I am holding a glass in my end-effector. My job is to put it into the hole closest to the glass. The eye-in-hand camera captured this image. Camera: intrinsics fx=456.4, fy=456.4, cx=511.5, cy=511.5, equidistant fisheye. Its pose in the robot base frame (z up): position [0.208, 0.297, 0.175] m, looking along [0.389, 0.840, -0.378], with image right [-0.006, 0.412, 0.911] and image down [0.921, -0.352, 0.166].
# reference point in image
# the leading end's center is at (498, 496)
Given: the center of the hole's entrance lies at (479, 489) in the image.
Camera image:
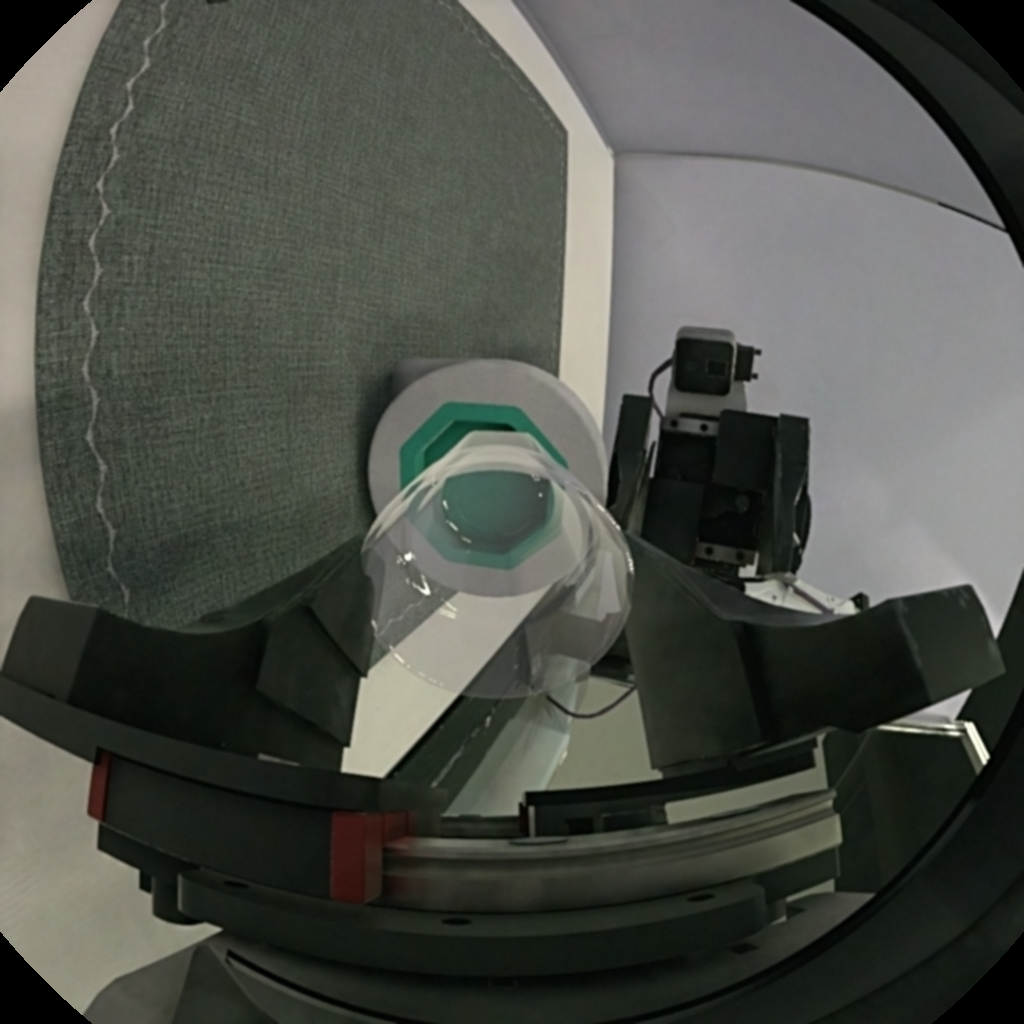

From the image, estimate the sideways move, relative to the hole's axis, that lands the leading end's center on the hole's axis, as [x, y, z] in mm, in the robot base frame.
[0.1, -2.4, -10.9]
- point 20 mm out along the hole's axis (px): (467, 503)
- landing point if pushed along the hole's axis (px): (501, 491)
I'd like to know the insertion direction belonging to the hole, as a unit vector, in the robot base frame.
[0.02, 0.98, -0.22]
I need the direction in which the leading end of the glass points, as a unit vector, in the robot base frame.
[0.02, 0.90, -0.43]
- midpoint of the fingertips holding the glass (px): (493, 535)
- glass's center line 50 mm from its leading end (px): (496, 541)
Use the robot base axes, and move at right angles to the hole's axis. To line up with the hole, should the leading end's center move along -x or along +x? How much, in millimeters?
+x, 0.1 mm
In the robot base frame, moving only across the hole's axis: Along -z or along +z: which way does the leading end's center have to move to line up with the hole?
-z
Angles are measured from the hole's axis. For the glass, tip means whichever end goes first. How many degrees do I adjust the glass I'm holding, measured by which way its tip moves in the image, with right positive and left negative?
13°
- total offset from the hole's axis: 11.2 mm
